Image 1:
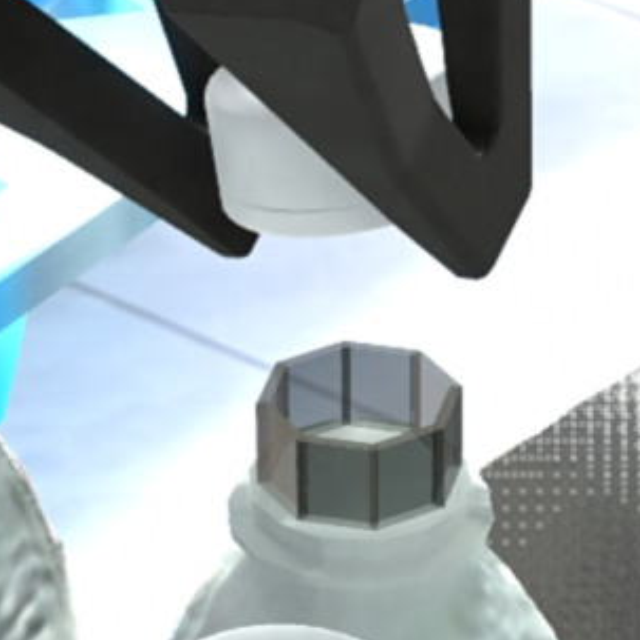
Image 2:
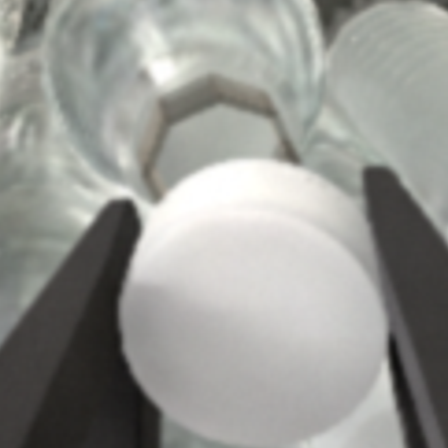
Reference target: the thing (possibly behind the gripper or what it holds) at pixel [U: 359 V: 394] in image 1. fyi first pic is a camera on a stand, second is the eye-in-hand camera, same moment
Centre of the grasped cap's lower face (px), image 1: [352, 186]
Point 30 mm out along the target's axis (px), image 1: [360, 162]
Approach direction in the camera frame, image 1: [-0.01, 0.88, 0.48]
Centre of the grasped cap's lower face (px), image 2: [257, 272]
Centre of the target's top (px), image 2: [222, 170]
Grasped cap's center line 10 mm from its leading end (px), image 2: [252, 314]
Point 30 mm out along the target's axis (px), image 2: [259, 268]
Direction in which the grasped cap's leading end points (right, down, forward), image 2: [0.13, -0.27, 0.95]
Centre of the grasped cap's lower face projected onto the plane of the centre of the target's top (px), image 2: [224, 181]
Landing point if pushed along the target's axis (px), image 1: [352, 401]
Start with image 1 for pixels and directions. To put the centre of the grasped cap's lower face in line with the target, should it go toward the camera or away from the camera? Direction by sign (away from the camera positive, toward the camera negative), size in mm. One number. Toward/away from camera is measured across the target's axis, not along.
1.4
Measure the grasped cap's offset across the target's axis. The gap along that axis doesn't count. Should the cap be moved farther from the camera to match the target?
Yes
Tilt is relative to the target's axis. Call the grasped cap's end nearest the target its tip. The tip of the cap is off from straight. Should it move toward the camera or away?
away
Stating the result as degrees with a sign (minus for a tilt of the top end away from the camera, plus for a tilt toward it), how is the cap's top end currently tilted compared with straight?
-9°
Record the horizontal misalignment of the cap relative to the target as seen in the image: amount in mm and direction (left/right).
0.8 mm left
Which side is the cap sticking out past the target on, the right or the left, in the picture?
left
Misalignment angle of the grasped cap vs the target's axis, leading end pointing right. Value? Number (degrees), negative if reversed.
9
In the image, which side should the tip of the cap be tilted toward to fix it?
Left
